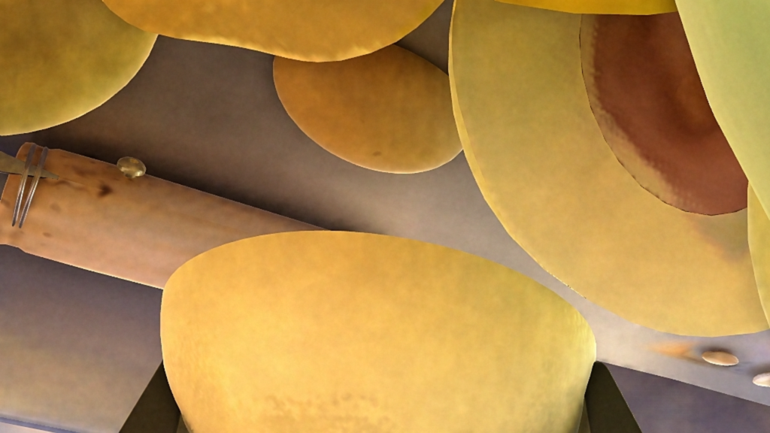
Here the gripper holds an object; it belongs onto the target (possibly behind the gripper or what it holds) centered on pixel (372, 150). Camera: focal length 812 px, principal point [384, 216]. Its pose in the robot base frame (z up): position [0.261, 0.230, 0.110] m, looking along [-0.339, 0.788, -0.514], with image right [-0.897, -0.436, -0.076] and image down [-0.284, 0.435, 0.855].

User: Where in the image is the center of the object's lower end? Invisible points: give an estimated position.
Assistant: [385, 337]
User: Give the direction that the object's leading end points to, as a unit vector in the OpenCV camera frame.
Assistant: [0.05, -0.83, 0.56]
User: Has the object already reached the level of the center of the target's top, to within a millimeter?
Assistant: No
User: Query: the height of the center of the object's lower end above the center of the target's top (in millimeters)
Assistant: 36 mm
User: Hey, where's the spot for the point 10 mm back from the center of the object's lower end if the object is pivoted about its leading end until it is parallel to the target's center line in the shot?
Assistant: [380, 399]
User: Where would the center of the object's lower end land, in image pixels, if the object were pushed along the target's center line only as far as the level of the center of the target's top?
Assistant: [400, 152]
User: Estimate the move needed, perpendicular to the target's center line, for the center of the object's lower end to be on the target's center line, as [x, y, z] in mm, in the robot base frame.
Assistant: [4.6, 2.0, 0.0]
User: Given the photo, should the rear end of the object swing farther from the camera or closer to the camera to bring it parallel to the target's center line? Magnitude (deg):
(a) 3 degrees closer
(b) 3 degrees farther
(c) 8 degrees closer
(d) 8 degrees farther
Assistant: b
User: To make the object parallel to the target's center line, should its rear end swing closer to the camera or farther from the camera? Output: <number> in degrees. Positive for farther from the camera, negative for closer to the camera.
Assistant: +3
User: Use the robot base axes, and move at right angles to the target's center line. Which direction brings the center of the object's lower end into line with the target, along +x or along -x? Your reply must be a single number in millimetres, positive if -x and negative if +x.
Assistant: -5
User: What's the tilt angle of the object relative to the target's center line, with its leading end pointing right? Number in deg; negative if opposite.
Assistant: -1
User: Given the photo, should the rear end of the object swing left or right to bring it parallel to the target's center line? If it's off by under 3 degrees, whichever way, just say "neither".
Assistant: neither
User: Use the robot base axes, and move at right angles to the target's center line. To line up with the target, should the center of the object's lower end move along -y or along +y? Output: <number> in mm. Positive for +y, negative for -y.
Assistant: +2
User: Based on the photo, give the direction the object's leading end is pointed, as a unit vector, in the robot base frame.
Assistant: [0.00, 0.06, -1.00]
